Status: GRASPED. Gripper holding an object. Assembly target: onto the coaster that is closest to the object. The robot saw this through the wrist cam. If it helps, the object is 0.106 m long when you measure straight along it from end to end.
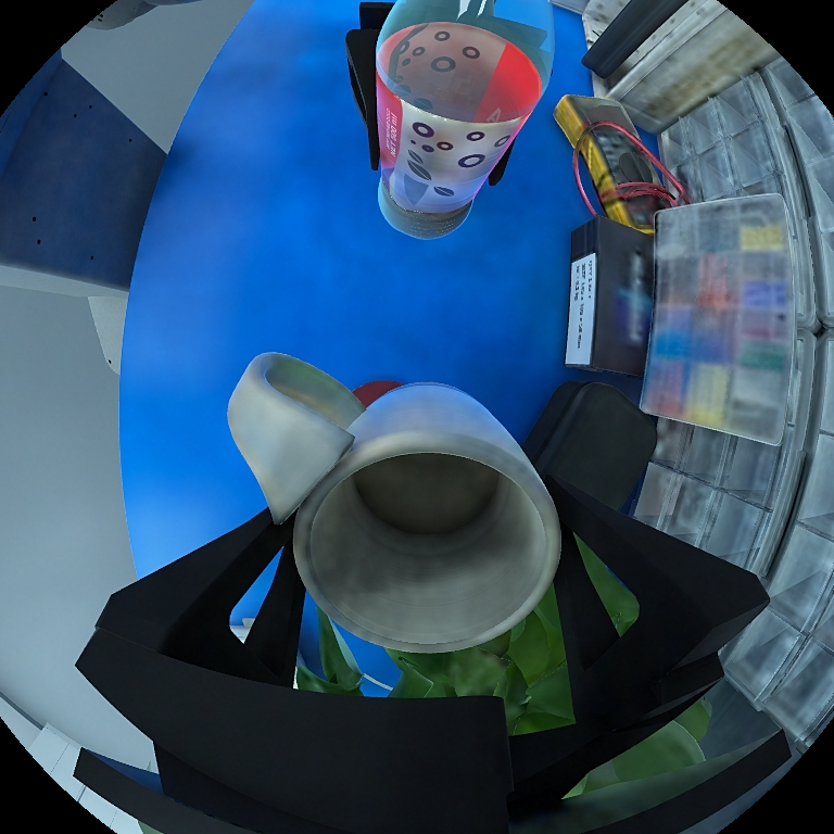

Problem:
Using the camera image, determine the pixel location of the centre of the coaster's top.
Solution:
(384, 431)
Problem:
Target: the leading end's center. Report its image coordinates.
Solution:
(426, 457)
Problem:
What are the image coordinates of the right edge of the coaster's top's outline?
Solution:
(434, 430)
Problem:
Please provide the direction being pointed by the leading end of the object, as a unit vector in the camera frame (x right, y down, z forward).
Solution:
[0.00, -0.18, 0.98]
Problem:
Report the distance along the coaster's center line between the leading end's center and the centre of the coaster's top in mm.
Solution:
Hard to tell when looking along the axis: roughly 106 to 137 mm. A look from the side would settle it.
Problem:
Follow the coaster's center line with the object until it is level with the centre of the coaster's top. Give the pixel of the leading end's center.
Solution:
(408, 419)
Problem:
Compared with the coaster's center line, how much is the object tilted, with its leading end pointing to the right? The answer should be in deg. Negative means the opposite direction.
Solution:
6.0
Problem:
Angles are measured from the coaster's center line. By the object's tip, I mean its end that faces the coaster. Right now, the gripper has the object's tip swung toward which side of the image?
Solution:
Right
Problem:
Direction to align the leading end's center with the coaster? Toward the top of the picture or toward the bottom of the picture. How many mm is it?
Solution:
down, 10 mm
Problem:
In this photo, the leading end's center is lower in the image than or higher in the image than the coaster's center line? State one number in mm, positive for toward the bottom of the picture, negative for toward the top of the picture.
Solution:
-10
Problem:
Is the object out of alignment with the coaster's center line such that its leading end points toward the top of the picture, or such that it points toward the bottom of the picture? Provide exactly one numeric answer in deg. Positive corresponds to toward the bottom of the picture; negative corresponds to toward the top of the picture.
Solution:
-1.2
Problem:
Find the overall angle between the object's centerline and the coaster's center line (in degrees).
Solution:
6.1°
